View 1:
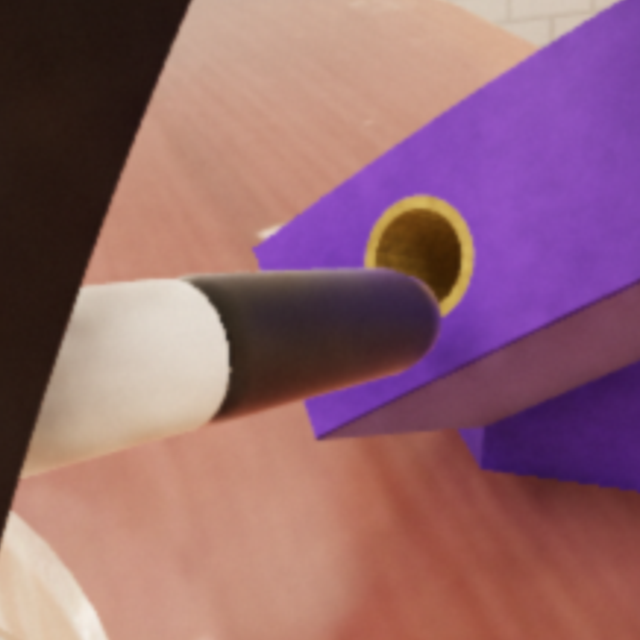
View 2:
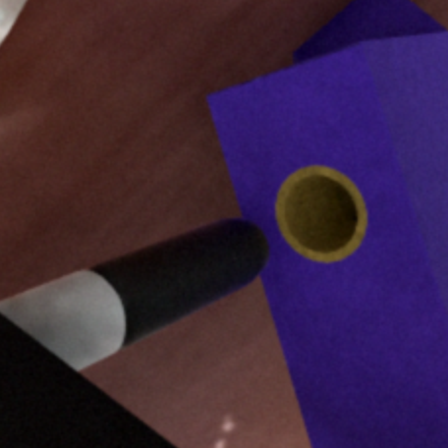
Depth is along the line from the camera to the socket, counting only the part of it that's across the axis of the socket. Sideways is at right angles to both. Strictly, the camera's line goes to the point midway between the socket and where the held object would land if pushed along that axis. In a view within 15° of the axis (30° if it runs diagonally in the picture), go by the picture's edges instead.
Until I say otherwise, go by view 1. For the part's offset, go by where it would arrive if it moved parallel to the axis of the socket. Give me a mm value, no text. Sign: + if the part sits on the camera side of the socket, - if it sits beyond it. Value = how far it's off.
5
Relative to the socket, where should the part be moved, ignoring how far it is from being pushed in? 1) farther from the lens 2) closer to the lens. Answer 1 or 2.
1
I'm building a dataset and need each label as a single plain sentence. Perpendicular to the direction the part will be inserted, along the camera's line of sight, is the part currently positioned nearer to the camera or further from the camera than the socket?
It is positioned nearer to the camera.
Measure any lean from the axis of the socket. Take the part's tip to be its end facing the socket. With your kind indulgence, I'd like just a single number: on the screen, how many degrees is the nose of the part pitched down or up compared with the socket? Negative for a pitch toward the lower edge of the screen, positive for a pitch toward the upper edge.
+6°
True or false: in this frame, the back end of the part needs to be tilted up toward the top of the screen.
True
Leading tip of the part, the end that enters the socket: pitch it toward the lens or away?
Toward the lens
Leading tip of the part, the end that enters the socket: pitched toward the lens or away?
Away
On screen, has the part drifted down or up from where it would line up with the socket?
Down
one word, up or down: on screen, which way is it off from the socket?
down
